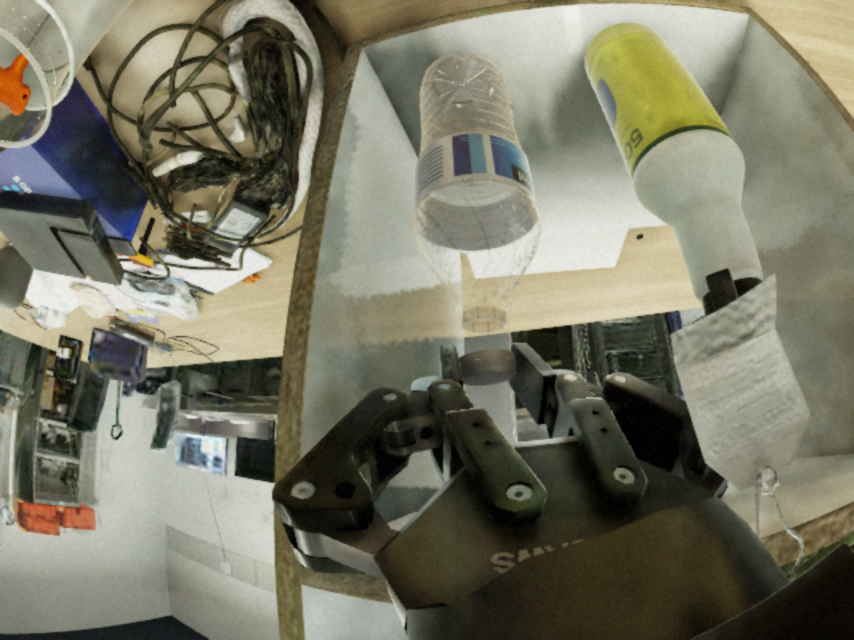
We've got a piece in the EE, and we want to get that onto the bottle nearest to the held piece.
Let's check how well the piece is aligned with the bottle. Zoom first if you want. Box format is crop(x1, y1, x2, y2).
crop(430, 260, 570, 400)
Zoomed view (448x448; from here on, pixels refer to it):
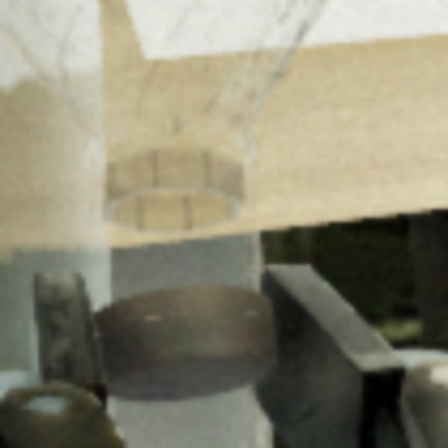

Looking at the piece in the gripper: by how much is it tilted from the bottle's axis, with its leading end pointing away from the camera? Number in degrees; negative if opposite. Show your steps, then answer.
If it were straight, the piece would be seen about 76° from end-on
It's seen about 73° from end-on
Its rear end leans 76 - 73 = 3° nearer to the camera, so its leading end points further from the camera
Answer: 3

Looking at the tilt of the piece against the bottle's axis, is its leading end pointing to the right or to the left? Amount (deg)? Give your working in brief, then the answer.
Leading end at (177, 315)
10 mm back along its center line: (186, 384)
If it were straight, that would be at (180, 385)
The difference has a component of 5.1 px to the right
At about 7.27 px/mm, that's 5.1 / 7.27 = 0.7 mm
Its rear end leans asin(0.7 / 10) = 4° that way, so its leading end points to the left
Answer: 4 deg left

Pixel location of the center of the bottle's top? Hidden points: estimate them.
(173, 211)

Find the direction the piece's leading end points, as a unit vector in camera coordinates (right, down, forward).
[-0.07, -0.92, 0.40]

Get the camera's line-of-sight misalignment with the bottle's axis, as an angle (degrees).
71

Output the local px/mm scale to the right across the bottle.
6.9

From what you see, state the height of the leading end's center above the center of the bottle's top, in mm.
15.5

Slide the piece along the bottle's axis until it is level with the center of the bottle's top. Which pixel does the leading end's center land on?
(172, 211)
